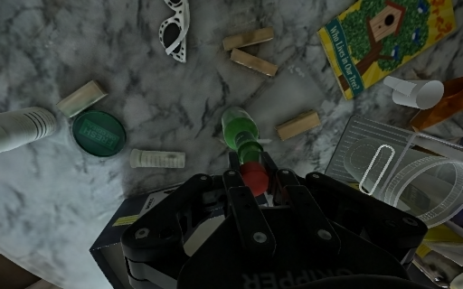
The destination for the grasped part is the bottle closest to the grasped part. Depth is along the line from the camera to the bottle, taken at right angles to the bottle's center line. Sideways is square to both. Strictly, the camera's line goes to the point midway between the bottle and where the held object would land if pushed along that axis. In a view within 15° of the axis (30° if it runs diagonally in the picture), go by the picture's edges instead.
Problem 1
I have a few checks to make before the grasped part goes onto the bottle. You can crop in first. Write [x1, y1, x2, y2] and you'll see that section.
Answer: [190, 90, 290, 190]
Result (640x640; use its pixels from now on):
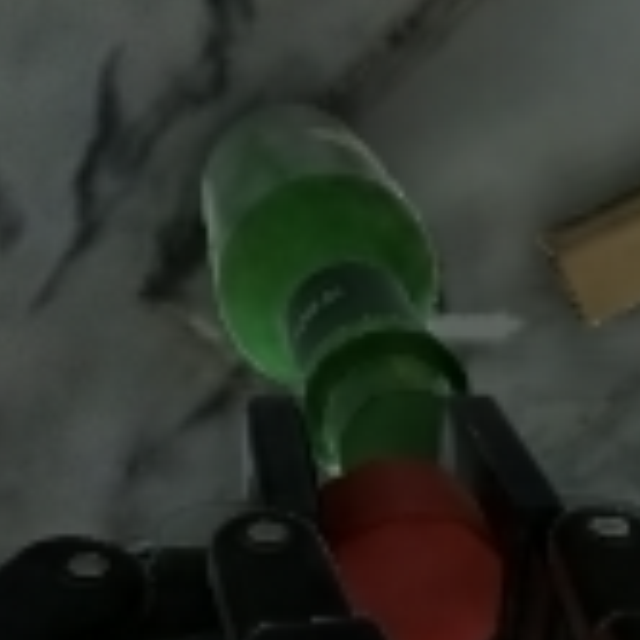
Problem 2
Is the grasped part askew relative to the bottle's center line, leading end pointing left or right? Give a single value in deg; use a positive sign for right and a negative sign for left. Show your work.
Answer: Leading end at [388, 539]
10 mm back along its center line: [403, 582]
If it were straight, that would be at [403, 581]
The difference has a component of 0.2 px right
At about 8.41 px/mm, that's 0.2 / 8.41 = 0.0 mm
Its tail end leans asin(0.0 / 10) = 0° that way
=> 0
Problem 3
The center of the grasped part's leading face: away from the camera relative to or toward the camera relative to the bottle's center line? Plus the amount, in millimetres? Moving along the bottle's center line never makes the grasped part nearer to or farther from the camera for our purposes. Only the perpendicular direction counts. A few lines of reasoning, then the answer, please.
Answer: Leading end at [388, 539], bottle at [404, 452]
Gap along the axis ≈ 28.5 mm
Pushed straight on, it lands at [355, 442]
Its miss has a component of 27.8 px toward the camera
Scale that way ≈ 6.03 px/mm
Offset = 27.8 / 6.03 = 4.6 mm
=> Toward, 4.6 mm
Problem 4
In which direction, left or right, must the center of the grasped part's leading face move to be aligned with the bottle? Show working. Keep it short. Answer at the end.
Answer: Leading end at [388, 539], bottle at [404, 452]
Gap along the axis ≈ 28.5 mm
Pushed straight on, it lands at [355, 442]
Its miss has a component of 42.7 px left
Scale that way ≈ 6.72 px/mm
Offset = 42.7 / 6.72 = 6.4 mm
=> Right
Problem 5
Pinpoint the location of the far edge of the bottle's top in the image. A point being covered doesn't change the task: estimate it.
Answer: [426, 509]
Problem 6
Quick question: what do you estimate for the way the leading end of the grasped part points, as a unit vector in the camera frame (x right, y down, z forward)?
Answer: [-0.09, -0.36, 0.93]
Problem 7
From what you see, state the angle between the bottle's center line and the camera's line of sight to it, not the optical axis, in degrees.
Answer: 28 degrees
